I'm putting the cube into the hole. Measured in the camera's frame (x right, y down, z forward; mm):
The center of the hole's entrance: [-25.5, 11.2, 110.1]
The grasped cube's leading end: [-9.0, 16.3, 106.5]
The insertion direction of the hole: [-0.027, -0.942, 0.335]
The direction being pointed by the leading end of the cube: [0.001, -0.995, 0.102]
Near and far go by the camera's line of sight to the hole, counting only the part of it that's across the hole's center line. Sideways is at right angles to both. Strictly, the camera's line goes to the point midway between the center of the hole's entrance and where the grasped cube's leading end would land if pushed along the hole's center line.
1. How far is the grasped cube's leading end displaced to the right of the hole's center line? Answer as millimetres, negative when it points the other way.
16
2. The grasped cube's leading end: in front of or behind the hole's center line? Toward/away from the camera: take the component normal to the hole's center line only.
In front
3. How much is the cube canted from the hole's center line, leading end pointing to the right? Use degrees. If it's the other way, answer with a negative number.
-1
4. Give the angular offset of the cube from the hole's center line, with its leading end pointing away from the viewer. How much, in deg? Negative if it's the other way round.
-14
